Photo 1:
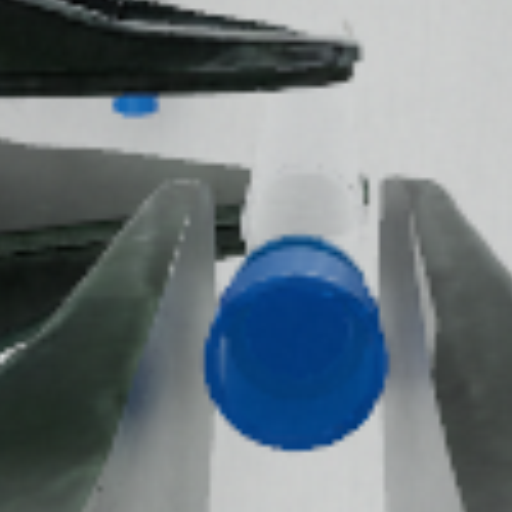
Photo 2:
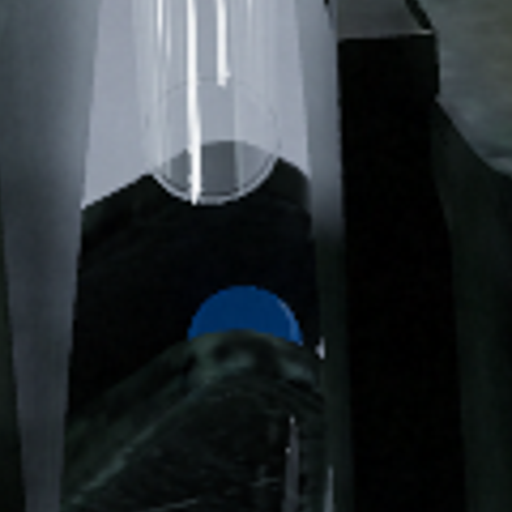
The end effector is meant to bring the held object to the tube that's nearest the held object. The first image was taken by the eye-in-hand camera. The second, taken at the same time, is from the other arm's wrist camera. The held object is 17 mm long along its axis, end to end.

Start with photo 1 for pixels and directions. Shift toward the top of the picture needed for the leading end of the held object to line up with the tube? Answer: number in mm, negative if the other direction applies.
-2.4
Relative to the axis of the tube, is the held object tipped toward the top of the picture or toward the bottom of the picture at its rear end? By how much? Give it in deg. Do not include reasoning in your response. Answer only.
0°
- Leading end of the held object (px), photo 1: (299, 297)
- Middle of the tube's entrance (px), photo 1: (303, 225)
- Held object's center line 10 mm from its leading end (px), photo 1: (297, 335)
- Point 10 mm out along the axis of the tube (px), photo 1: (302, 251)
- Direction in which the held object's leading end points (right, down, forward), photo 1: [0.01, -0.17, 0.98]
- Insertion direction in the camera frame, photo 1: [0.01, -0.17, 0.98]
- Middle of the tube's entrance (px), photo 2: (210, 138)
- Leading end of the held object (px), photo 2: (244, 333)
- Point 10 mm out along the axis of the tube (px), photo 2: (213, 202)
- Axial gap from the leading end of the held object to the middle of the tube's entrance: 33.3 mm
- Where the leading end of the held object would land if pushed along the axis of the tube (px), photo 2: (238, 136)
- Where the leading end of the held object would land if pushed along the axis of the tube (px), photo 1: (304, 201)
